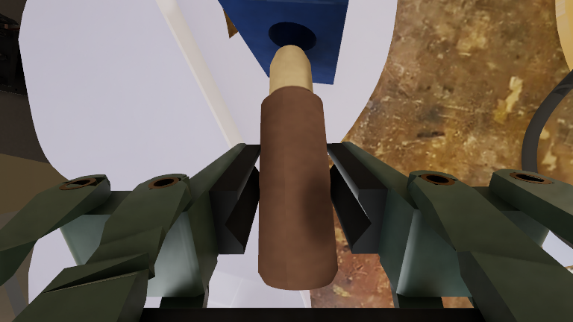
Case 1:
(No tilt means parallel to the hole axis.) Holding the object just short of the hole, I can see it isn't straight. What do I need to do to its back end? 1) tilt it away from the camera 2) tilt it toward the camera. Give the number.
1

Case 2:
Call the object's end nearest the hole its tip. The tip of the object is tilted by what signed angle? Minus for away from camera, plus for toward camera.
-19.6°

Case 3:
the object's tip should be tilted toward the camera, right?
yes

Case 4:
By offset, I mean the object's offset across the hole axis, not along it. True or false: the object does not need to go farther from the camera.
True

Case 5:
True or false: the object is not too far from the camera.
False

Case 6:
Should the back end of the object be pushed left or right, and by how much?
Left, 9.5°

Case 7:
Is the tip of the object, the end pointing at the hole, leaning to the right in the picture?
No
